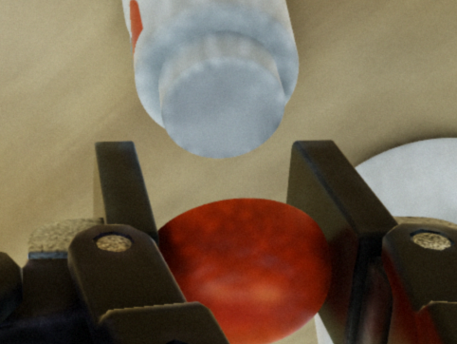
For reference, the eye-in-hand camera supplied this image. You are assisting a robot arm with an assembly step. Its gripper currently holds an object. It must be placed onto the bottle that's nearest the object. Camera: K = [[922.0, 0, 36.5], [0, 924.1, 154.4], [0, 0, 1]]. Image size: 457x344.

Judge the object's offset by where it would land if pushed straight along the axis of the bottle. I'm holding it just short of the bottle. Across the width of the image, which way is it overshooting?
To the left.
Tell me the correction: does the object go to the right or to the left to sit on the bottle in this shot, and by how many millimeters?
To the right, 2.8 millimeters
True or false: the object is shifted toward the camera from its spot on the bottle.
False
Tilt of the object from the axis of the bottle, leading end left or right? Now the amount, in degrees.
Left, 1°
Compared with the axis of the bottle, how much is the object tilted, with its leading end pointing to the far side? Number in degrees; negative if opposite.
-9
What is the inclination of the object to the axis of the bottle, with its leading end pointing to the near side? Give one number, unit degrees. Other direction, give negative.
9
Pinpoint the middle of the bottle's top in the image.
(223, 111)
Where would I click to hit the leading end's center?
(232, 257)
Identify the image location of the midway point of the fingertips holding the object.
(210, 188)
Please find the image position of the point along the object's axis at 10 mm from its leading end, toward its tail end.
(242, 308)
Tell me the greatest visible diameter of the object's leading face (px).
187 px
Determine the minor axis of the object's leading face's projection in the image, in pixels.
113 px
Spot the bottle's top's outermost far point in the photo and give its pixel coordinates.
(231, 160)
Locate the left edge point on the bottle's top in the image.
(161, 122)
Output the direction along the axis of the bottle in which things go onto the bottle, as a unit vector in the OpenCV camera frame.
[0.05, -0.60, 0.80]
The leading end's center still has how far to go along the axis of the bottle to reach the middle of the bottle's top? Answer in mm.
27.4 mm
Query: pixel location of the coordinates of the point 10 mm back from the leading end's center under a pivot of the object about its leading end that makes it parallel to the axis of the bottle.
(239, 302)
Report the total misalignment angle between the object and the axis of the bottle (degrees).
9°
